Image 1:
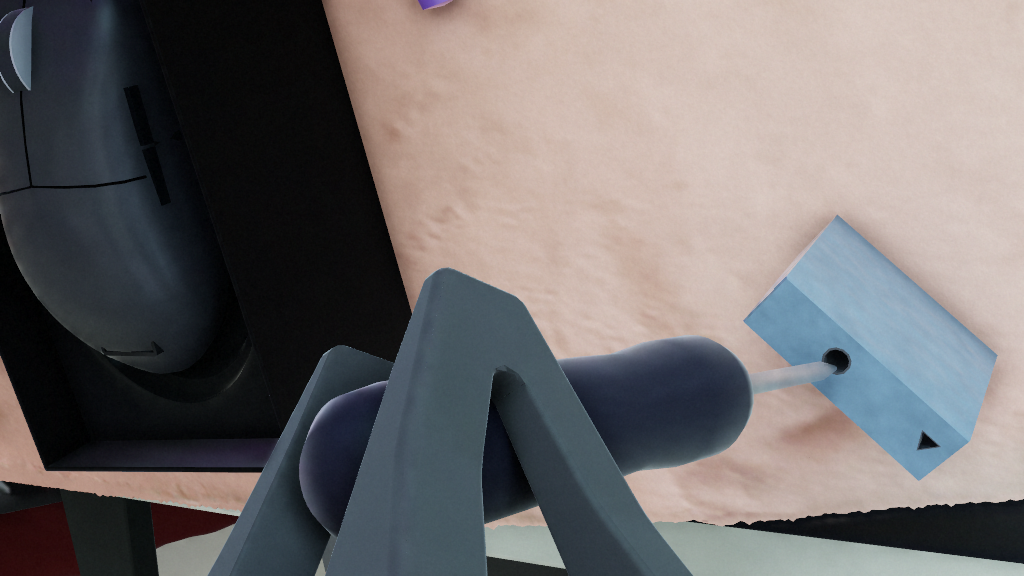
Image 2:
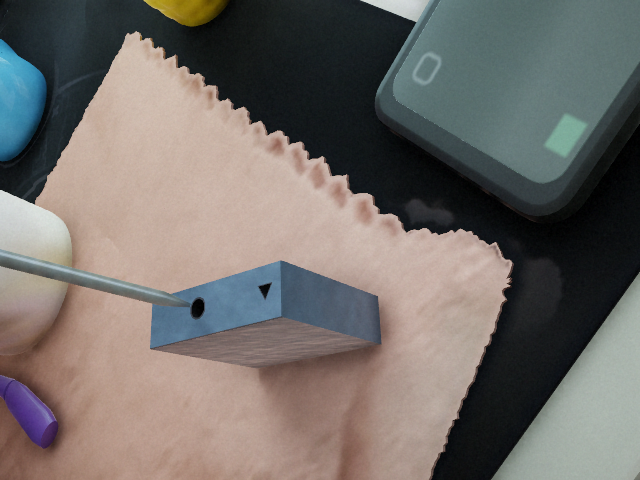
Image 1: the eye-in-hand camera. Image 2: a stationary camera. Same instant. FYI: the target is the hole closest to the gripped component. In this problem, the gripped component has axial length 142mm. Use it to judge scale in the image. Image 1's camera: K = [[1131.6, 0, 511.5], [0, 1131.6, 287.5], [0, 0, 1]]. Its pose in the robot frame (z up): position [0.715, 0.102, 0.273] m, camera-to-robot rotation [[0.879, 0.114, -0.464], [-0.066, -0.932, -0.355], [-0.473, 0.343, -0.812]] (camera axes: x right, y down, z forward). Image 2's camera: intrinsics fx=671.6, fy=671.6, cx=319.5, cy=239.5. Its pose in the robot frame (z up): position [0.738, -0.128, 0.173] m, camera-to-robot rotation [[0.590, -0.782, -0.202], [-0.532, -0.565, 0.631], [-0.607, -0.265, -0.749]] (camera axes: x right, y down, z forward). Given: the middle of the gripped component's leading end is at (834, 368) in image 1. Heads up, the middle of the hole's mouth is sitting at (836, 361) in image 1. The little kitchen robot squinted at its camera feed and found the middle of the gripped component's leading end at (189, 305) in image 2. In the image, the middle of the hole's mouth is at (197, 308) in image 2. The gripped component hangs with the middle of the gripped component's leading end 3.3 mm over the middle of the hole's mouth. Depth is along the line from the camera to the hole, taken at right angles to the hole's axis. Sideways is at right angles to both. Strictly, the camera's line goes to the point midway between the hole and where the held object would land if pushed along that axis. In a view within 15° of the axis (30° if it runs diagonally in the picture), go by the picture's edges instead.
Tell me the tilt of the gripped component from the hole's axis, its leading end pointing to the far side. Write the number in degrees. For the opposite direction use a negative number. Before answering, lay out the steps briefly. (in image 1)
Leading end at (834, 368)
50 mm back along its center line: (720, 393)
If it were straight, that would be at (765, 481)
The difference has a component of 43.0 px to the near side
At about 4.76 px/mm, that's 43.0 / 4.76 = 9.0 mm
Its back end leans asin(9.0 / 50) = 10° that way, so its leading end points to the far side
Final answer: 10

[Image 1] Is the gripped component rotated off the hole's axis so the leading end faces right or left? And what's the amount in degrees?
right, 17°
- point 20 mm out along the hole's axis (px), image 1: (812, 400)
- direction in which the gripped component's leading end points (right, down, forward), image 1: [0.63, -0.03, 0.78]
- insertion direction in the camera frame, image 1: [0.47, -0.34, 0.81]
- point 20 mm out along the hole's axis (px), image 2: (139, 293)
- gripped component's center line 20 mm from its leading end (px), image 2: (118, 288)
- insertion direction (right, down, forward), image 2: [0.61, 0.27, 0.75]
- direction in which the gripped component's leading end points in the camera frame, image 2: [0.83, 0.27, 0.49]
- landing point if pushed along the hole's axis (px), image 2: (198, 307)
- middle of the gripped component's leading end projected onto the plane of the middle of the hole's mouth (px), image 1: (838, 361)

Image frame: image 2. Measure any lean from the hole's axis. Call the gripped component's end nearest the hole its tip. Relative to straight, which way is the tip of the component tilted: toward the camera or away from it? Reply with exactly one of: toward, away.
toward

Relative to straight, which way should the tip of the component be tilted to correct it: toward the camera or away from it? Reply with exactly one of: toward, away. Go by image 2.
away
